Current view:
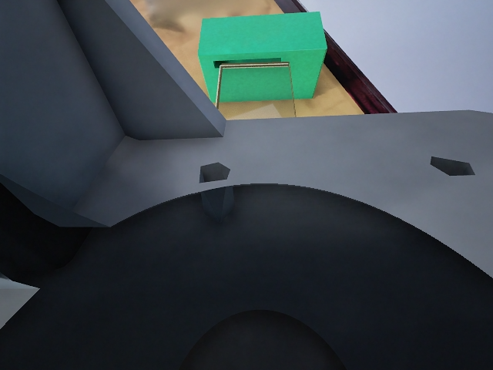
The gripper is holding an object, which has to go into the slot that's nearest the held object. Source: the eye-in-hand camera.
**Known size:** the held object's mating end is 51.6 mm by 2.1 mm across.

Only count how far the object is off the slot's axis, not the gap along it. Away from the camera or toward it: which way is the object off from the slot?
toward
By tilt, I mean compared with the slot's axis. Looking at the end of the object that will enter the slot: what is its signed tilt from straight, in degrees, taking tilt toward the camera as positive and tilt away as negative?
-2.7°
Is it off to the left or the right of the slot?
right
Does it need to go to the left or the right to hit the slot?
left
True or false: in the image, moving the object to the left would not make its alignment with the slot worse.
True
